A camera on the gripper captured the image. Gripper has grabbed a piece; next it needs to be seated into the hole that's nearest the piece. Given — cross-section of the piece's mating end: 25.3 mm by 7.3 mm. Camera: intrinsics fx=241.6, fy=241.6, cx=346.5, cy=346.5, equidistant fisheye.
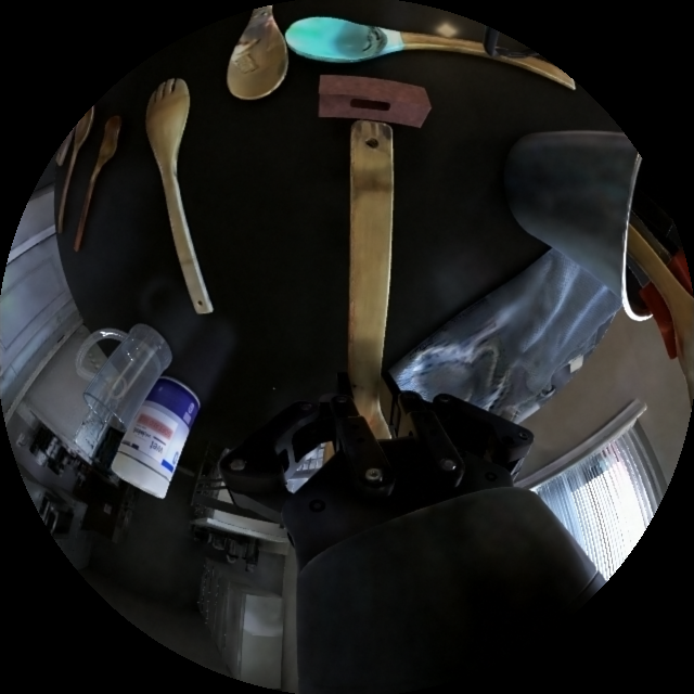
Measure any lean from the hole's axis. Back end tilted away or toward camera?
away
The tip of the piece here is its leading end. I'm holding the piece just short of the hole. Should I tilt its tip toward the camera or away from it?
Away from the camera.
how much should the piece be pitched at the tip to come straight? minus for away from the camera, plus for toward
-15°
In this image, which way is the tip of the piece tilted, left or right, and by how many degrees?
Right, 4 degrees
